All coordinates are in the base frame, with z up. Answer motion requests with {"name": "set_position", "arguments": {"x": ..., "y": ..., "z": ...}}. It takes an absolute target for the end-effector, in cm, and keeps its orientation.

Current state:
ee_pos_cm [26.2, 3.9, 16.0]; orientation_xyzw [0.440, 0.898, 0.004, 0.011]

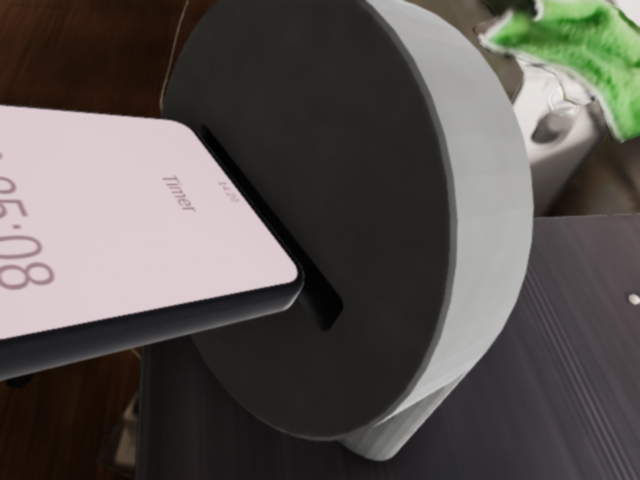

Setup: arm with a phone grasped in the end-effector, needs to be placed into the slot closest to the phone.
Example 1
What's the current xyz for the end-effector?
[26.2, 3.9, 16.0]
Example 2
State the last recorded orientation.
[0.440, 0.898, 0.004, 0.011]
